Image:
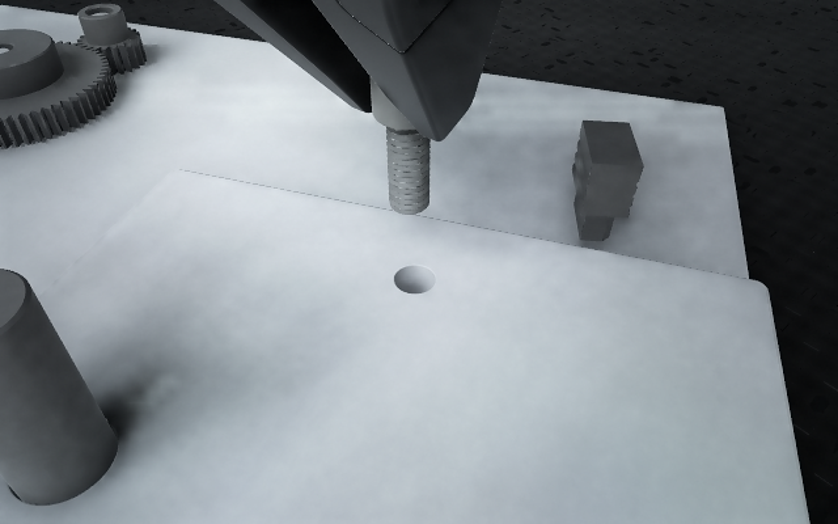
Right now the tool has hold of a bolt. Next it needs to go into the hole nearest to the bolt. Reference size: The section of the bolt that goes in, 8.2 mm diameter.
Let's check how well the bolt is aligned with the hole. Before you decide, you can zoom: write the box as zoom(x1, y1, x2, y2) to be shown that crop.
zoom(310, 90, 550, 330)
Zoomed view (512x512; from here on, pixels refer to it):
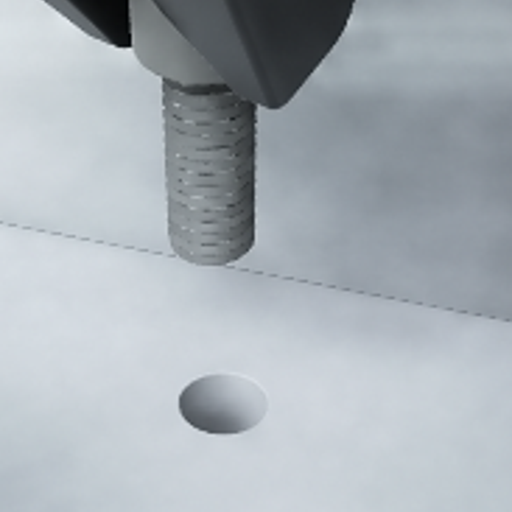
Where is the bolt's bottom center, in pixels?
(211, 238)
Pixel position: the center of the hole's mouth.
(223, 402)
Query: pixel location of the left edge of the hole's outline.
(179, 401)
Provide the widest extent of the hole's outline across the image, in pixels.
87 px
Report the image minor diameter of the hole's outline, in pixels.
60 px
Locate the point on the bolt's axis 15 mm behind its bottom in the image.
(209, 101)
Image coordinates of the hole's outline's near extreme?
(223, 433)
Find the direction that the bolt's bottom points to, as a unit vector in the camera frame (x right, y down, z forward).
[0.00, 0.73, 0.68]
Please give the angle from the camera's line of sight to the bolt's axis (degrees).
52°
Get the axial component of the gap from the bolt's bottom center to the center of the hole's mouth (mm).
19.2 mm
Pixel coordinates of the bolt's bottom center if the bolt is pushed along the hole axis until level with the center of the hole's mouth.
(210, 387)
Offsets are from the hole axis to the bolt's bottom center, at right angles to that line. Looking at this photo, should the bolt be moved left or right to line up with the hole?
It should be moved right.
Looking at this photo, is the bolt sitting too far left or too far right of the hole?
It's sitting too far left.
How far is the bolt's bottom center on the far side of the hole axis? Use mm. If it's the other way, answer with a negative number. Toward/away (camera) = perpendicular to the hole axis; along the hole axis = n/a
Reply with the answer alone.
2.3
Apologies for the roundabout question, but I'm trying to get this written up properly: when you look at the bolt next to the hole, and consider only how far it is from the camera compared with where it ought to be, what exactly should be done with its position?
Move it closer to the camera
